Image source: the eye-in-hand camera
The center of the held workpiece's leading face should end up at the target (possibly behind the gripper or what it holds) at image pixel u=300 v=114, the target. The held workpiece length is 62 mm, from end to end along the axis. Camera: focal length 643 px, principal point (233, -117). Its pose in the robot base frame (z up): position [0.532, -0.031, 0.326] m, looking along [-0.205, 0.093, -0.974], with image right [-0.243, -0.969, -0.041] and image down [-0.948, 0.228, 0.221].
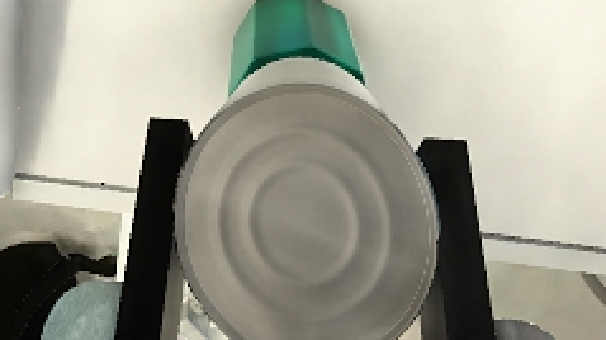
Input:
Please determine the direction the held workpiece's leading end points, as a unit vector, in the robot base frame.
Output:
[-0.40, 0.03, -0.91]
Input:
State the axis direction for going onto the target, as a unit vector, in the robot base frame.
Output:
[0.00, 0.00, -1.00]
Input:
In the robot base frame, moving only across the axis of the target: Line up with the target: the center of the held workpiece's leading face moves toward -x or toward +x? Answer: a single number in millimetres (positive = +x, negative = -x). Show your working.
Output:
Move to the right ≈ 0.2 mm, along [-0.13, -0.99, 0.00]
Move further from the camera ≈ 0.1 mm, along [-0.99, 0.13, 0.00]
x: 0.2 × -0.13 + 0.1 × -0.99 = -0.1 mm
=> -0.1
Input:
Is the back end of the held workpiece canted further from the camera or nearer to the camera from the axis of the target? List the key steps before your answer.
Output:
Leading end at (302, 143)
50 mm back along its center line: (302, 201)
If it were straight, that would be at (320, 315)
The difference has a component of 95.5 px nearer to the camera
At about 4.71 px/mm, that's 95.5 / 4.71 = 20.3 mm
Its back end leans asin(20.3 / 50) = 24° that way, so its leading end points further from the camera
=> nearer
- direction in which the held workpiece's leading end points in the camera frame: [0.10, 0.19, 0.98]
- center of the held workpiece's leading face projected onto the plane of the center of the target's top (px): (299, 114)
